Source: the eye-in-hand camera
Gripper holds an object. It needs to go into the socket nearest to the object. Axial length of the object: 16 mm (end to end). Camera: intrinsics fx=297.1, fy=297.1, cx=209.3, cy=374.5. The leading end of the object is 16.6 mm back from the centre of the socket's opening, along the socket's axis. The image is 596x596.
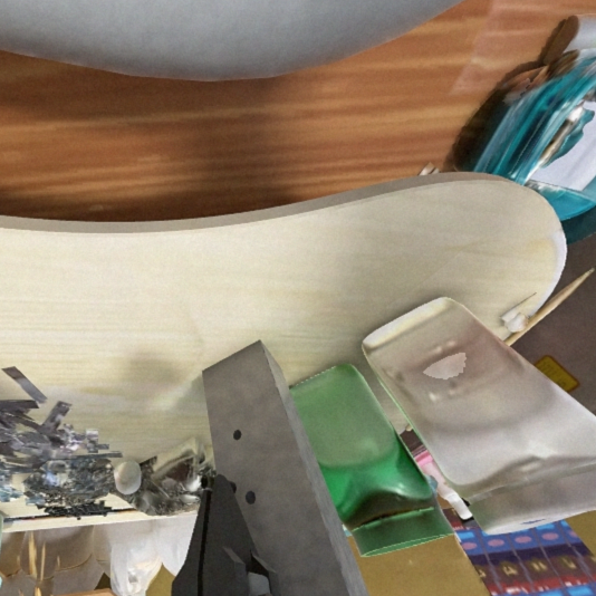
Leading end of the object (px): (232, 488)
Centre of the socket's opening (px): (250, 497)
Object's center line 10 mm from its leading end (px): (215, 484)
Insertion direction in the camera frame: [0.54, 0.51, 0.67]
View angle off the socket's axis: 29°
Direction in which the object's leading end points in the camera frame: [0.69, 0.38, 0.62]
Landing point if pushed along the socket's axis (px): (250, 497)
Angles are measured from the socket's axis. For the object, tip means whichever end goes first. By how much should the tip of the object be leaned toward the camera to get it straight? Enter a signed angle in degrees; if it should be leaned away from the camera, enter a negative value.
-7°
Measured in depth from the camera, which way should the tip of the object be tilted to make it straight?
Away from the camera
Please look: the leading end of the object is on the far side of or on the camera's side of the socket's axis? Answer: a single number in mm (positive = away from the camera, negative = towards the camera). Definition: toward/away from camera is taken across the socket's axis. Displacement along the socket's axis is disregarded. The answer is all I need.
0
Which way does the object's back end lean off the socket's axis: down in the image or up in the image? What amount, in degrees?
10° down
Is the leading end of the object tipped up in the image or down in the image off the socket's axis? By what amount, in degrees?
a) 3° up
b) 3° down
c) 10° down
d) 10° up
d
